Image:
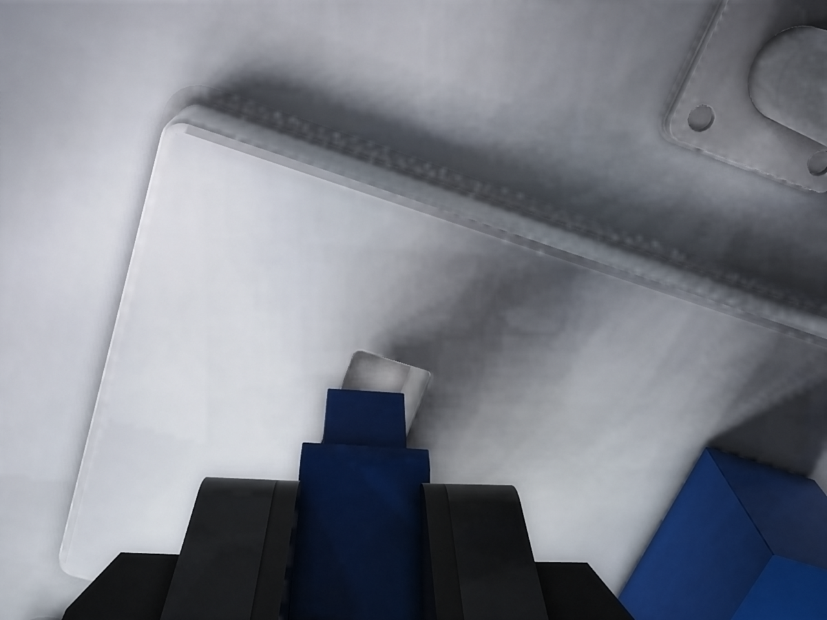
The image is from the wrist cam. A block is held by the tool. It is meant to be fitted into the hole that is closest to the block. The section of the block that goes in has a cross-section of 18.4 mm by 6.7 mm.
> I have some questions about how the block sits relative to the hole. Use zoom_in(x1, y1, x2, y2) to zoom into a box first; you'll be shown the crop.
zoom_in(200, 230, 590, 620)
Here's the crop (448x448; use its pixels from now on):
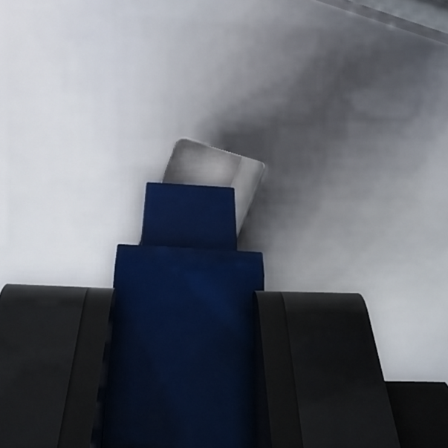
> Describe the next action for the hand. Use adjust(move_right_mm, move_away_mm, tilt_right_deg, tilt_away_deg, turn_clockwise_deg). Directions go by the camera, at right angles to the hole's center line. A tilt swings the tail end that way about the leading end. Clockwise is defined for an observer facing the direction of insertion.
adjust(0.0, -0.3, 0, -5, 13)
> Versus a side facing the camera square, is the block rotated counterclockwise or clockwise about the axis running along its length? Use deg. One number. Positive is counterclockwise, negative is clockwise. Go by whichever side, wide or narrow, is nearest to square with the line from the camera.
-3
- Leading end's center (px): [181, 279]
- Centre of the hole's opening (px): [183, 249]
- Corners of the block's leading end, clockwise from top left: [146, 181], [234, 187], [213, 366], [134, 362]
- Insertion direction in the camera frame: [-0.03, -0.41, 0.91]
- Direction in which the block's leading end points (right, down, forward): [-0.04, -0.49, 0.87]
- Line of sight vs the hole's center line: 33°
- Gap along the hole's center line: 3.9 mm
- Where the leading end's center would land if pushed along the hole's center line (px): [183, 252]
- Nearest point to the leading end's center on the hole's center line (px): [182, 276]
